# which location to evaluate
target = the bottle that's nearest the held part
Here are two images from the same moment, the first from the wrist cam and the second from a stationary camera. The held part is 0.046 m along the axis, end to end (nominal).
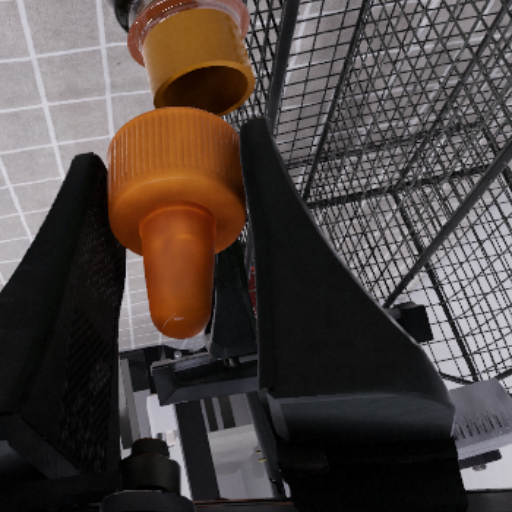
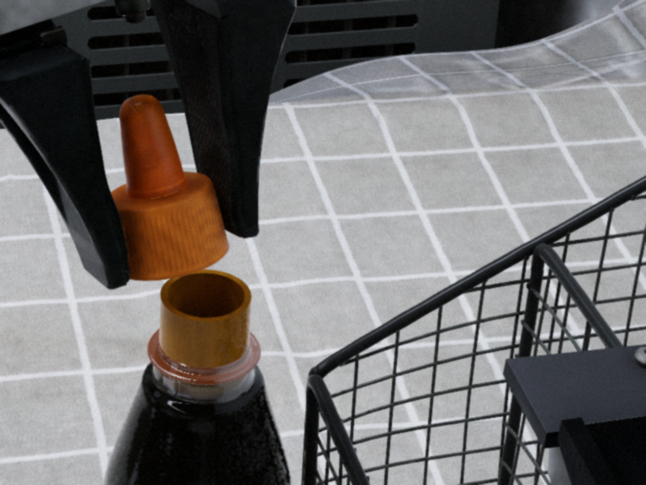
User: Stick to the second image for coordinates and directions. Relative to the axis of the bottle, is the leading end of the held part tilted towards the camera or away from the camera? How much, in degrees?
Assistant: towards, 13°
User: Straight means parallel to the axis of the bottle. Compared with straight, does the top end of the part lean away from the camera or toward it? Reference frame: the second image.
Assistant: away
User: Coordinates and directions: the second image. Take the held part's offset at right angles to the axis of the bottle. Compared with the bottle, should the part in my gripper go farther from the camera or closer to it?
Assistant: It should go farther from the camera.
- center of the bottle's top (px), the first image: [204, 93]
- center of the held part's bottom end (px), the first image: [175, 157]
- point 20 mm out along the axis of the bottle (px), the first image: [224, 165]
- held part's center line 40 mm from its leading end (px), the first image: [181, 304]
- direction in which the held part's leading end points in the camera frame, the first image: [0.00, -0.73, 0.69]
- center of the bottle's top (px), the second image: [205, 294]
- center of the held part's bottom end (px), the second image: [172, 258]
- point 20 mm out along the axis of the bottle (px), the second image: [208, 234]
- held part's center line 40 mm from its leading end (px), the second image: [143, 118]
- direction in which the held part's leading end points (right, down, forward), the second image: [0.17, 0.92, 0.34]
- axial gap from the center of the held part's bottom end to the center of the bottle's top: 15 mm
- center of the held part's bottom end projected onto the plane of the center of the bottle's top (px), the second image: [171, 302]
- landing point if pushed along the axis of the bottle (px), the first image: [163, 105]
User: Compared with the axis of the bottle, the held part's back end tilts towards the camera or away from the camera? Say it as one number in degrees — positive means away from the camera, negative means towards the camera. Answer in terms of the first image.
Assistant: -17
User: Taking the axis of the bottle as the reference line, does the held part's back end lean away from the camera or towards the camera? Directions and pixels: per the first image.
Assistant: towards
